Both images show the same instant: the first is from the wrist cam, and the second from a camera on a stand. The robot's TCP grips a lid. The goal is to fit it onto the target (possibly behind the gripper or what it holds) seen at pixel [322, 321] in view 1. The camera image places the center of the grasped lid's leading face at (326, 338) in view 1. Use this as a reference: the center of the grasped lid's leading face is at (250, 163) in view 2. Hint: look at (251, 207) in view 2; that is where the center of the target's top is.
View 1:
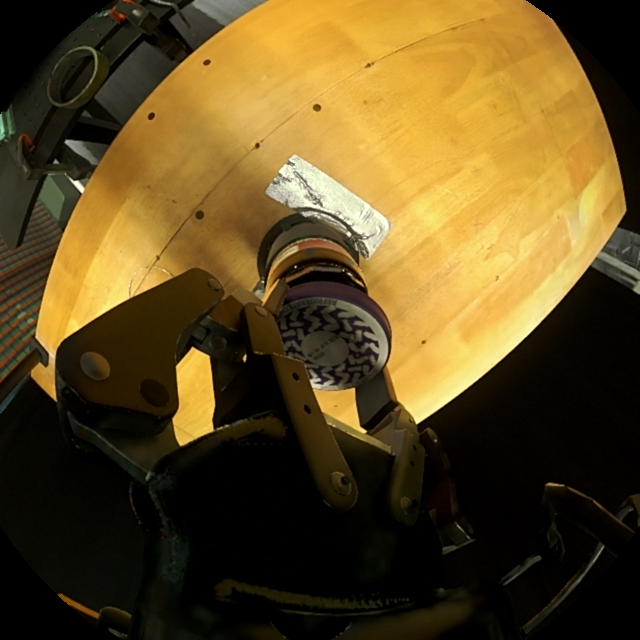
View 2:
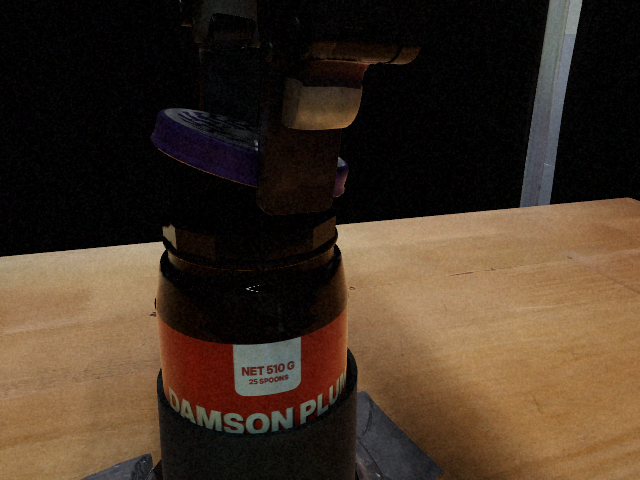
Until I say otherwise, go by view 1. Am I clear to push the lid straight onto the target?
No. Swing the lid's tail end 15° to the right and 8° nearer to the camera, pivoting on its leading end. Shift the lid 2 mm nearer to the camera. Then guide it straight on.
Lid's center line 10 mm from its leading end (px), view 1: (324, 351)
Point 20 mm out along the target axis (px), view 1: (326, 339)
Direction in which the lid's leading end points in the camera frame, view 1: [0.14, -0.60, 0.79]
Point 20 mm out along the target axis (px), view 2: (249, 150)
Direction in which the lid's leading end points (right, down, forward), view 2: [-0.29, 0.91, 0.28]
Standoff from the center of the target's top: 15 mm
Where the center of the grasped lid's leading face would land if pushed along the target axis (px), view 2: (252, 204)
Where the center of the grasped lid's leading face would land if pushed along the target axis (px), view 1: (323, 324)
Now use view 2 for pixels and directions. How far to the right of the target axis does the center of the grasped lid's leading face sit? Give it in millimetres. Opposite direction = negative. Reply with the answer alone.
0
